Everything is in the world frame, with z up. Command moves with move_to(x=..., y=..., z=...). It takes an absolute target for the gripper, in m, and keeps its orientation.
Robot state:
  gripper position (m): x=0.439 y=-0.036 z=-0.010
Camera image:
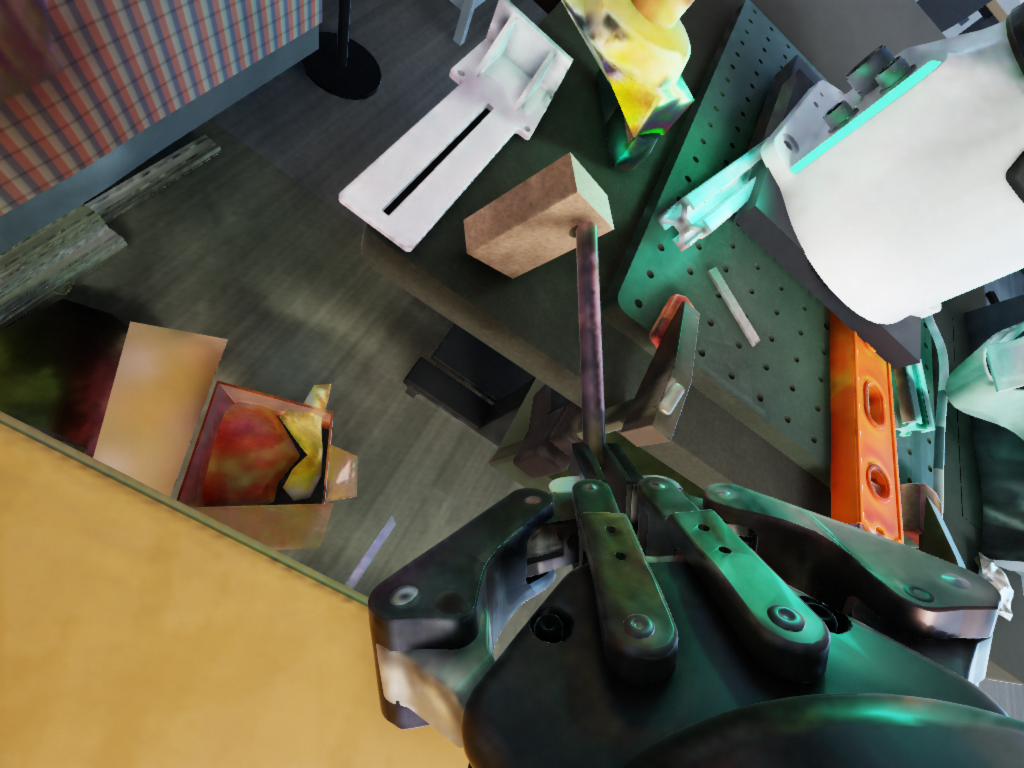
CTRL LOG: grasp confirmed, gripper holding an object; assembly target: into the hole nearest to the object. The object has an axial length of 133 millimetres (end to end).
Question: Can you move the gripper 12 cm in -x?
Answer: move_to(x=0.319, y=-0.036, z=-0.010)
